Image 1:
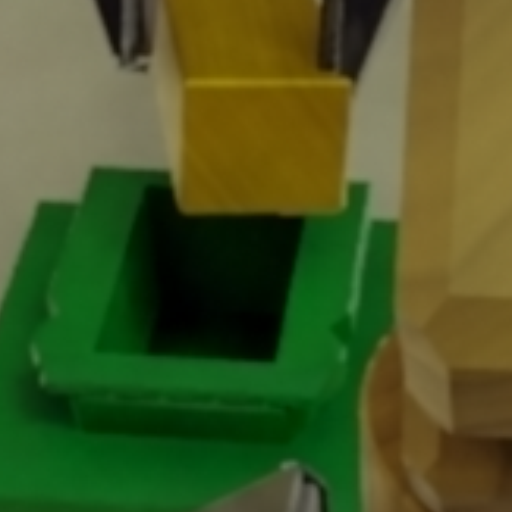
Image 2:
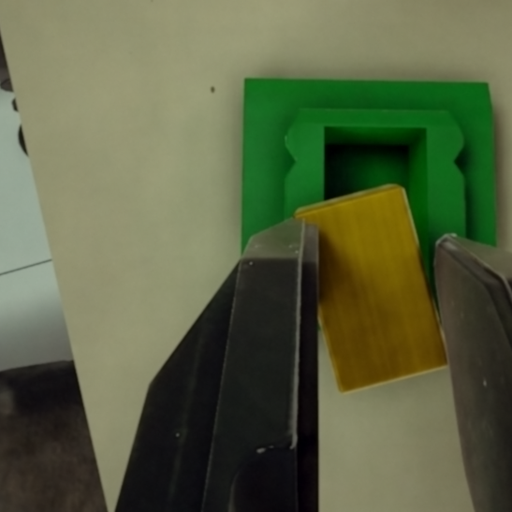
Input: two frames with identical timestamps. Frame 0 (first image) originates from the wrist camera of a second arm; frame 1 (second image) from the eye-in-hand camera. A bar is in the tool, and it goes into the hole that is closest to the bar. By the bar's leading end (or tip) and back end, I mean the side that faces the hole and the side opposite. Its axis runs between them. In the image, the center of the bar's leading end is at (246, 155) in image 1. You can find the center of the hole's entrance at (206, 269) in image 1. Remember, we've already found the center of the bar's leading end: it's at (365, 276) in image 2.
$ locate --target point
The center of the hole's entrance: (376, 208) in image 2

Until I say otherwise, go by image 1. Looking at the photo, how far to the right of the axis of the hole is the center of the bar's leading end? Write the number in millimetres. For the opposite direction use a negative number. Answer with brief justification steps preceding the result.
Leading end at (246, 155), hole at (206, 269)
Gap along the axis ≈ 6.1 mm
Pushed straight in, it lands at (249, 204)
Its miss has a component of 47.6 px to the right
Scale that way ≈ 9.89 px/mm
Offset = 47.6 / 9.89 = 4.8 mm
Final answer: 4.8
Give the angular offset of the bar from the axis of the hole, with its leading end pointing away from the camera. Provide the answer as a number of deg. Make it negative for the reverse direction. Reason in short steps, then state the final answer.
Leading end at (246, 155)
10 mm back along its center line: (249, 63)
If it were straight, that would be at (240, 69)
The difference has a component of 6.4 px further from the camera
At about 5.5 px/mm, that's 6.4 / 5.5 = 1.2 mm
Its back end leans asin(1.2 / 10) = 7° that way, so its leading end points nearer to the camera
Final answer: -7
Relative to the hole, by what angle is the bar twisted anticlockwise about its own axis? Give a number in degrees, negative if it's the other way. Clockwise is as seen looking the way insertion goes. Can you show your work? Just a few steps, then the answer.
Across its leading end, its midline runs from (166, 155) to (324, 154)
Matched to the hole, that would run from (167, 145) to (324, 164)
So it's rolled about 15° anticlockwise
Final answer: 15
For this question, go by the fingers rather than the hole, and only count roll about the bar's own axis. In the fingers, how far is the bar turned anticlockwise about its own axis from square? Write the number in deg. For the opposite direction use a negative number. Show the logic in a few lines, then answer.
Across its leading end, its midline runs from (166, 155) to (324, 154)
Square in the fingers, that would run from (167, 145) to (324, 164)
So it's rolled about 16° anticlockwise
Final answer: 16
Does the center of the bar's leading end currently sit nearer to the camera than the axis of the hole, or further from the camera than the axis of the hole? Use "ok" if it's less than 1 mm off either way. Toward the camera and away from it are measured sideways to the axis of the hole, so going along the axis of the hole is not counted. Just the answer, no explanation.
Further
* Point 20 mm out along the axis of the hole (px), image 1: (191, 96)
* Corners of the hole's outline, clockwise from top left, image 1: (143, 184), (311, 193), (276, 364), (91, 353)
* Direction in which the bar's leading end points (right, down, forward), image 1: [-0.10, 0.78, 0.62]
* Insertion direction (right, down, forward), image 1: [-0.02, 0.70, 0.72]
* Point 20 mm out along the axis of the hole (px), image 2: (396, 194)
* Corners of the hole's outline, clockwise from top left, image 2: (323, 125), (427, 127), (430, 292), (322, 292)
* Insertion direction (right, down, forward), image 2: [-0.05, 0.14, 0.99]
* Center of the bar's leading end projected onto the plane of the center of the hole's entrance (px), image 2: (360, 277)
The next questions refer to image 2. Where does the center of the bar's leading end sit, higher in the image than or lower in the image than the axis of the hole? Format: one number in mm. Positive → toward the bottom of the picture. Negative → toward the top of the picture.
11.4
